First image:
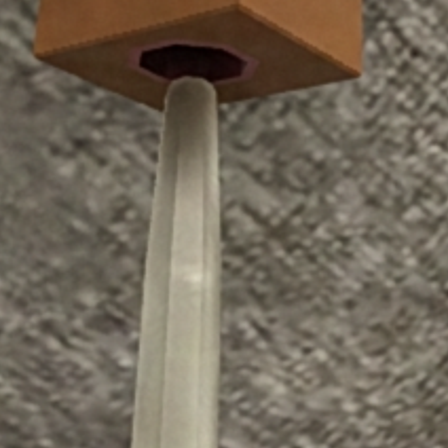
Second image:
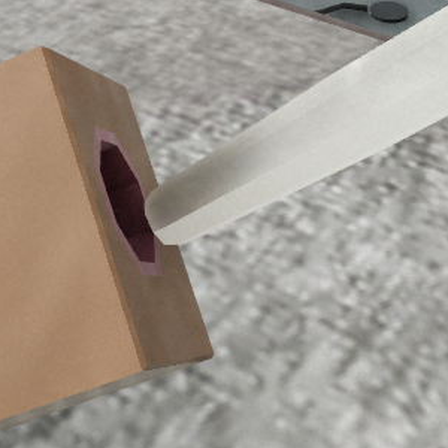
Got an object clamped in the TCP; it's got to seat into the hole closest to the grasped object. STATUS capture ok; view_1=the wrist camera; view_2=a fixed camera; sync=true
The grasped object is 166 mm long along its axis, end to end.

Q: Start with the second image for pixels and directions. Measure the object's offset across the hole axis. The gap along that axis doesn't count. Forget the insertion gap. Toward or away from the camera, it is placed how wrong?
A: Too far away from the camera

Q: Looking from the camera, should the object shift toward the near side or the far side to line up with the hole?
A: Near side

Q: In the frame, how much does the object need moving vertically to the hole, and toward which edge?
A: 3.6 mm, toward the top edge

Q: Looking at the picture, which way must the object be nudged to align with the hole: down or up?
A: Up

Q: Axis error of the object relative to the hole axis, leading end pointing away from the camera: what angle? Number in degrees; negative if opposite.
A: 6

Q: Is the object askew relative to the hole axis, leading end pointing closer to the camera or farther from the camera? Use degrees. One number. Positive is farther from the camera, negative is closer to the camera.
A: 6
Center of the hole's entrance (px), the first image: (192, 64)
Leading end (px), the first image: (191, 86)
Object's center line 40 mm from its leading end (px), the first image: (178, 359)
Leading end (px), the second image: (158, 223)
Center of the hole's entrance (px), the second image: (128, 201)
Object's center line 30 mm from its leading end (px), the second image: (378, 99)
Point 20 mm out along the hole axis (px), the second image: (287, 141)
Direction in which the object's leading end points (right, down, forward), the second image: [-0.80, 0.51, 0.30]
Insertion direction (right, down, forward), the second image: [-0.90, 0.38, 0.23]
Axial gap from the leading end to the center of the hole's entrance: 1.7 mm
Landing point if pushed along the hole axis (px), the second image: (145, 228)
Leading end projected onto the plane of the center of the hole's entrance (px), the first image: (191, 75)
